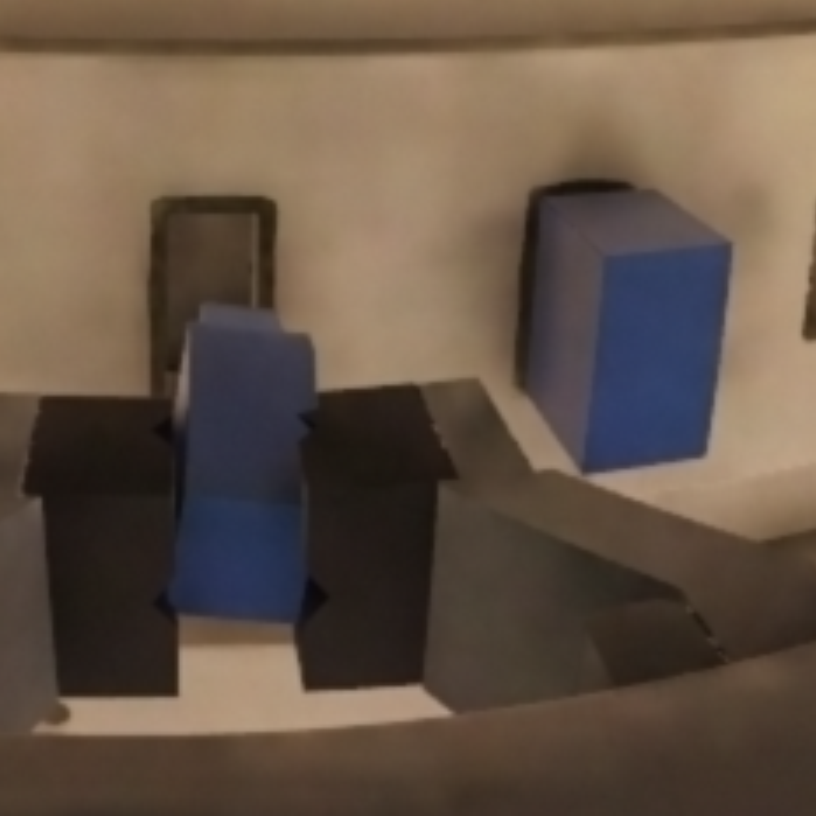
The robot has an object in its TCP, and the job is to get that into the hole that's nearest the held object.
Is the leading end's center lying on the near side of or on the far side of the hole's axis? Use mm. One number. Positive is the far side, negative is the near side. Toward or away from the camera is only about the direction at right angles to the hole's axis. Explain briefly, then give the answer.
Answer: Leading end at x=224, y=403, hole at x=212, y=313
Gap along the axis ≈ 11.7 mm
Pushed straight in, it lands at x=218, y=349
Its miss has a component of 36.3 px to the far side
Scale that way ≈ 9.42 px/mm
Offset = 36.3 / 9.42 = 3.9 mm
Answer: 3.9

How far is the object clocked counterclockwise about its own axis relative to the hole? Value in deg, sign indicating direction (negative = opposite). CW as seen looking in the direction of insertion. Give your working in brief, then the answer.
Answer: Across its leading end, its midline runs from x=186, y=398 to x=261, y=406
Matched to the hole, that would run from x=186, y=403 to x=262, y=402
So it's rolled about 8° clockwise
Answer: -8

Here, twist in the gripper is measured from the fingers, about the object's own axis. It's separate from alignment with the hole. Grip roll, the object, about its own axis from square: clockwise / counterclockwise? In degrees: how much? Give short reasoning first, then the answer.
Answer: Across its leading end, its midline runs from x=186, y=398 to x=261, y=406
Square in the fingers, that would run from x=186, y=403 to x=262, y=401
So it's rolled about 9° clockwise
Answer: clockwise, 9 deg
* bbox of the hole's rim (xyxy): [165, 212, 260, 408]
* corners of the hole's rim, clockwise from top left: x=166, y=212, x=260, y=212, x=256, y=407, x=165, y=408
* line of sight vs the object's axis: 25 deg
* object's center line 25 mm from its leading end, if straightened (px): x=241, y=560
